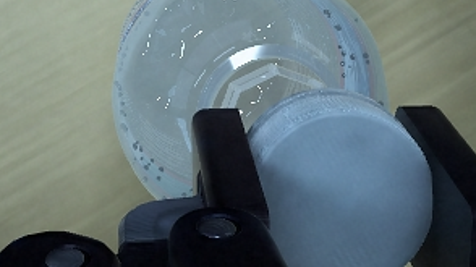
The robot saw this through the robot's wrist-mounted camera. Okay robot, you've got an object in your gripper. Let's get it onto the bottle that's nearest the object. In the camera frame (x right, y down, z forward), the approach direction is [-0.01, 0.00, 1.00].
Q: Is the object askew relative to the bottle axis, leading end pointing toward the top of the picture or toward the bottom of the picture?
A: up

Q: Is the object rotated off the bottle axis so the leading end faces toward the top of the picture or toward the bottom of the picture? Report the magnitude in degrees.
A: up, 4 deg

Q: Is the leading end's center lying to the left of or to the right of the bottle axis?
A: right

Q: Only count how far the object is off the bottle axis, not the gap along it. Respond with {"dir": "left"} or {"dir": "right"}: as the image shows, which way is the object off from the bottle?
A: {"dir": "right"}

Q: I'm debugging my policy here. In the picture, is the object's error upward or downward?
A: Downward

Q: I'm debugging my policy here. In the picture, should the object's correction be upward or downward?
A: Upward
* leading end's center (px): (325, 178)
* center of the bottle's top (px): (280, 128)
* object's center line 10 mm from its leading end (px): (339, 197)
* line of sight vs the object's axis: 19 deg
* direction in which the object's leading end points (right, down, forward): [-0.01, -0.07, 1.00]
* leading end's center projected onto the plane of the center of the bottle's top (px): (288, 142)
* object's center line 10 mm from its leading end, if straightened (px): (338, 192)
